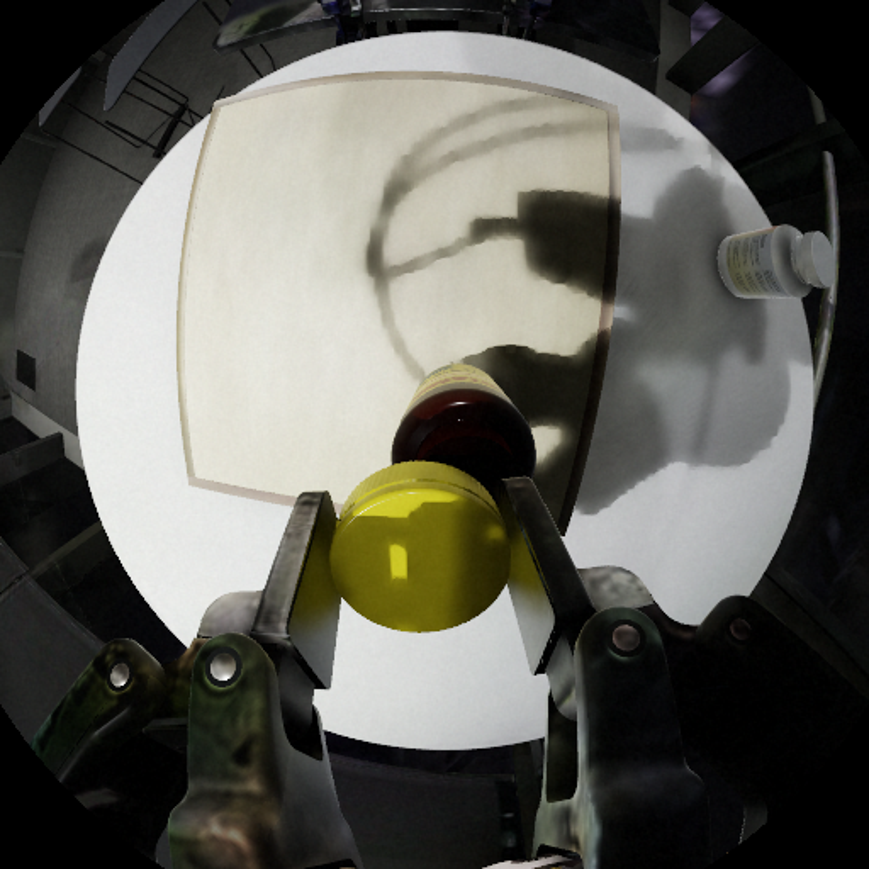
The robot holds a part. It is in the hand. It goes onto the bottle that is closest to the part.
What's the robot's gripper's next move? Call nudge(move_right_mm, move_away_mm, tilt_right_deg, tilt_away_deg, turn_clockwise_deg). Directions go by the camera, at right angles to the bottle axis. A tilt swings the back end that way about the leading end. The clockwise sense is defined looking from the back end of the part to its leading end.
nudge(12.3, -3.9, -5, 1, 0)
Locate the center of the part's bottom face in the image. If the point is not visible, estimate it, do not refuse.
[419, 537]
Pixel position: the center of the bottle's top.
[467, 488]
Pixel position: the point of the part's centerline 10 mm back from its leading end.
[420, 561]
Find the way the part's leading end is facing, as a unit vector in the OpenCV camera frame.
[-0.06, -0.27, 0.96]
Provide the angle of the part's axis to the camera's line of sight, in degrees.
33°
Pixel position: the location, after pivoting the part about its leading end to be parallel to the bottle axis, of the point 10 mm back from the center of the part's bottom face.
[416, 562]
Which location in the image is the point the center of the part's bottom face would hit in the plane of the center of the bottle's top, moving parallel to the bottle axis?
[424, 500]
